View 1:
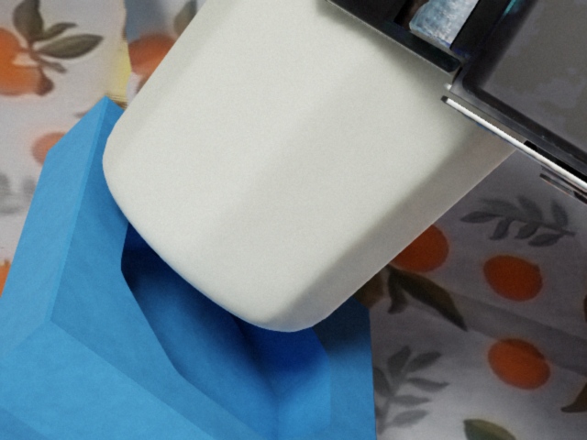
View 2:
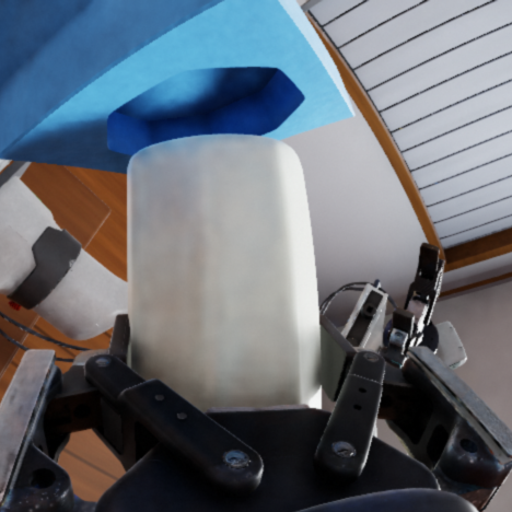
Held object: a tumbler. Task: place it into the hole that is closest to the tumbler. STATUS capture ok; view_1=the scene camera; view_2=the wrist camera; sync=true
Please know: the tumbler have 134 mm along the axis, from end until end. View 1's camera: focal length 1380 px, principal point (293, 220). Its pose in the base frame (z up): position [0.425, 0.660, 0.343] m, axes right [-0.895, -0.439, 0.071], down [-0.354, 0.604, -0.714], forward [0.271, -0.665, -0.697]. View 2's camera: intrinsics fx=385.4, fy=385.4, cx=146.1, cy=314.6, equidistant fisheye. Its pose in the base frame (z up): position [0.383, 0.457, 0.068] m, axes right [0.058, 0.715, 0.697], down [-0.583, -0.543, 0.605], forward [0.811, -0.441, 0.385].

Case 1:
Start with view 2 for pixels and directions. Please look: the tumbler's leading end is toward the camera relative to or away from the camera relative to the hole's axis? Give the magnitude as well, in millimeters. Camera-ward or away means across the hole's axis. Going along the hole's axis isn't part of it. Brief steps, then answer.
View 2: leading end at (211, 153), hole at (205, 120)
View 1: leading end at (200, 242), hole at (232, 316)
Let g be the gap along the axis, d the offset away from view 2's camera, and s the offset to the right in view 2
s ≈ -1.1 mm
In view 2 it looks 13.2 mm out along the axis: 0.91 g + 0.4 d = 13.2
In view 1 it looks -19.1 mm across the axis (down is positive): -1.0 d = -19.1
Solving: g = 6.1 mm, d = 19.1 mm
Answer: 19.1 mm away
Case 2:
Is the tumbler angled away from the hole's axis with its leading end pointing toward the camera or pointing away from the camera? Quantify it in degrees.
7 degrees toward
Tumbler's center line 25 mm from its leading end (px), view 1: (267, 169)
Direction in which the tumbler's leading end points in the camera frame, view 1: [-0.66, 0.71, 0.24]
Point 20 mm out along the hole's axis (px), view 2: (219, 172)
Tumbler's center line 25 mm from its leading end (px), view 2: (216, 215)
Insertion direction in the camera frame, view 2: [-0.21, -0.98, -0.04]
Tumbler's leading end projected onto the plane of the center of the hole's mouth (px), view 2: (207, 139)
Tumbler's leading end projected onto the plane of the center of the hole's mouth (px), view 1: (184, 256)
